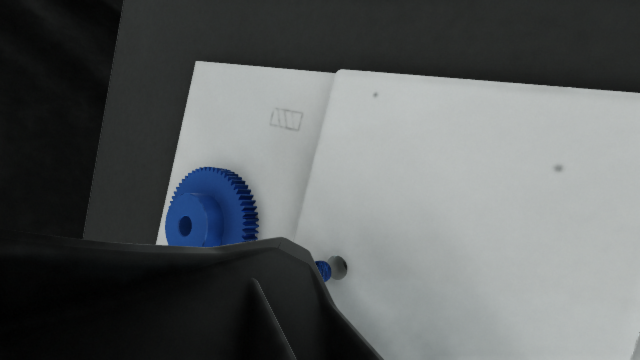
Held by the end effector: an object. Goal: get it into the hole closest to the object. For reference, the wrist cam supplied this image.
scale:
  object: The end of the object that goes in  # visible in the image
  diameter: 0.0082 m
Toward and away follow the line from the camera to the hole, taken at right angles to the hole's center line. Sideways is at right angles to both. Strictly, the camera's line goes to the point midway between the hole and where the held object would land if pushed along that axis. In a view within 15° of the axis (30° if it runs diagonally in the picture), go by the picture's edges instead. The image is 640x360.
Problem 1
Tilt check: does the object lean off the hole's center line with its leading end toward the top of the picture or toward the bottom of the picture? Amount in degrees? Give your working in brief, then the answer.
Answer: Leading end at (321, 271)
10 mm back along its center line: (308, 274)
If it were straight, that would be at (306, 276)
The difference has a component of 1.2 px toward the top of the picture
At about 2.97 px/mm, that's 1.2 / 2.97 = 0.4 mm
Its back end leans asin(0.4 / 10) = 2° that way, so its leading end points toward the bottom of the picture
=> Down, 2°

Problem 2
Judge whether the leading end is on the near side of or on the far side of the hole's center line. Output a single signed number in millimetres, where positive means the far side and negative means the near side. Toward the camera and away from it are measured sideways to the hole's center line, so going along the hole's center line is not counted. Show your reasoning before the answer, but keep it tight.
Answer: Leading end at (321, 271), hole at (336, 267)
Gap along the axis ≈ 5.0 mm
Pushed straight in, it lands at (328, 269)
Its miss has a component of 7.9 px to the far side
Scale that way ≈ 2.22 px/mm
Offset = 7.9 / 2.22 = 3.6 mm
=> 3.6
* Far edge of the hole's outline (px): (326, 270)
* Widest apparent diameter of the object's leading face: 22 px
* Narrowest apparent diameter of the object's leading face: 19 px
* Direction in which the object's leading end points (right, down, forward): [0.47, 0.14, 0.87]
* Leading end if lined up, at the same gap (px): (329, 269)
